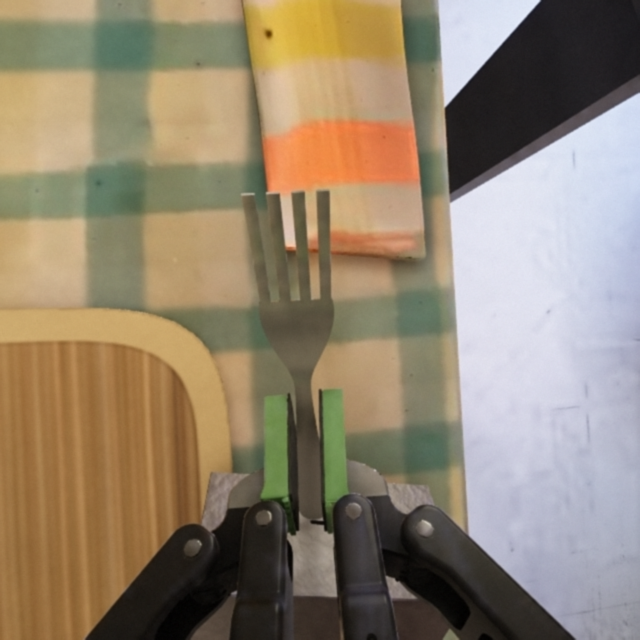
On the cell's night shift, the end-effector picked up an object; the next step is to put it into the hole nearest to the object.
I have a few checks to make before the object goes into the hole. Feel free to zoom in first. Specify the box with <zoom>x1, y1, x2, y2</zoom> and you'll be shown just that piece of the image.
<zoom>240, 450, 370, 580</zoom>
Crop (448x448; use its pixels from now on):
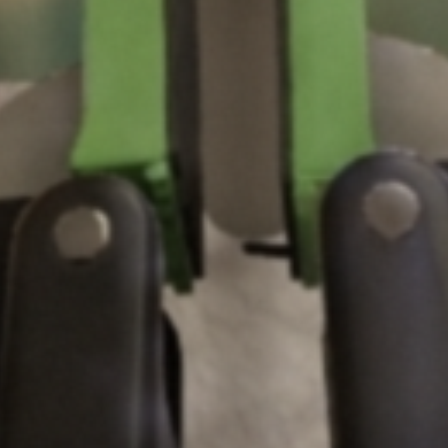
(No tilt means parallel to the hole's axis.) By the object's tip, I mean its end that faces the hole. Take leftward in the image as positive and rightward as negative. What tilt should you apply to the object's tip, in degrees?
8°
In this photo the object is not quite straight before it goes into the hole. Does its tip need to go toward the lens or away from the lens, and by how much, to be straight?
Toward the lens, 13°
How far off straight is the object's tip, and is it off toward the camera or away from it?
13°, away from the camera
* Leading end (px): (259, 237)
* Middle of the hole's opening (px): (297, 252)
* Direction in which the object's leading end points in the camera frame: [0.03, 0.76, 0.65]
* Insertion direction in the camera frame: [-0.17, 0.85, 0.50]
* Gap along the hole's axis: 3.2 mm
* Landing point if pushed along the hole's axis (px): (256, 251)
